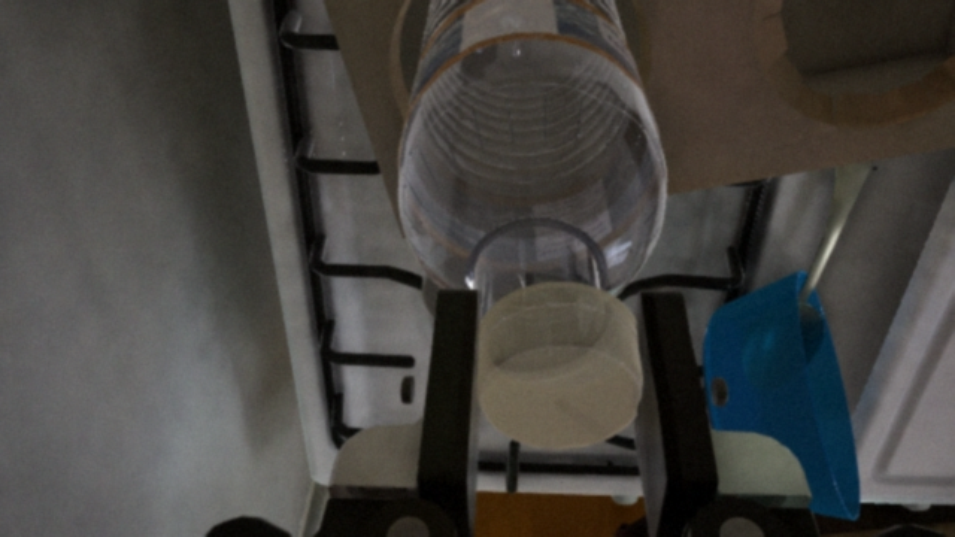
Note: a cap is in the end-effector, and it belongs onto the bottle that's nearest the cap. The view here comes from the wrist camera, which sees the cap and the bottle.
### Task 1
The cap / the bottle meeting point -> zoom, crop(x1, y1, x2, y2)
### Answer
crop(400, 130, 710, 440)
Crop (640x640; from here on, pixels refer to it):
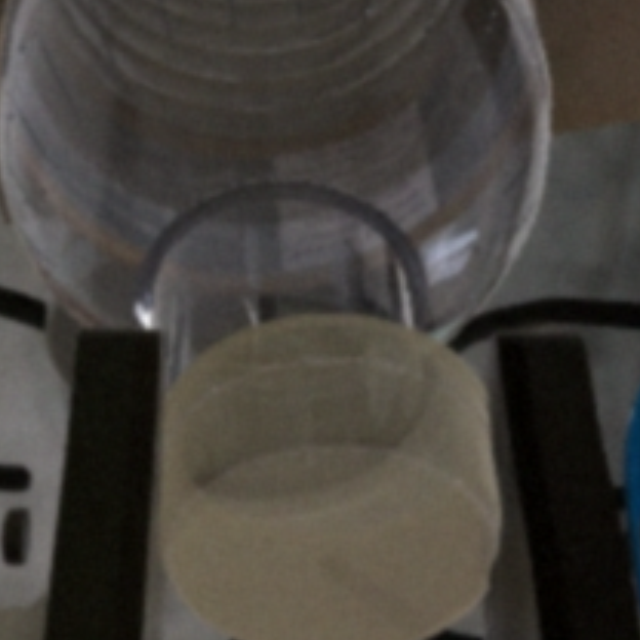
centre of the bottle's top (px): (283,379)
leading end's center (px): (324,436)
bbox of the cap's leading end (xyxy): [159, 313, 493, 543]
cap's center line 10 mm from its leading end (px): (329,529)
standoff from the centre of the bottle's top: 13.4 mm
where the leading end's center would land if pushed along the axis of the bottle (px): (316,337)

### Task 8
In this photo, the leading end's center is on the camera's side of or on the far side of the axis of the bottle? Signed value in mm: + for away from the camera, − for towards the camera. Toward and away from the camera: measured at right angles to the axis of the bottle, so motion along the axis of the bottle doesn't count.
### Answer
-4.6

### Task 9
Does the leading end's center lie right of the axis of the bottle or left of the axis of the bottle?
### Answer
right

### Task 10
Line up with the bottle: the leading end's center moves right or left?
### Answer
left

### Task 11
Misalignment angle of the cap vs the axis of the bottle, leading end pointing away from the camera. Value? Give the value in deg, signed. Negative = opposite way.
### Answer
-5

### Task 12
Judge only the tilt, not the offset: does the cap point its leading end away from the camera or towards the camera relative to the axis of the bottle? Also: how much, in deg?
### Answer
5 degrees towards
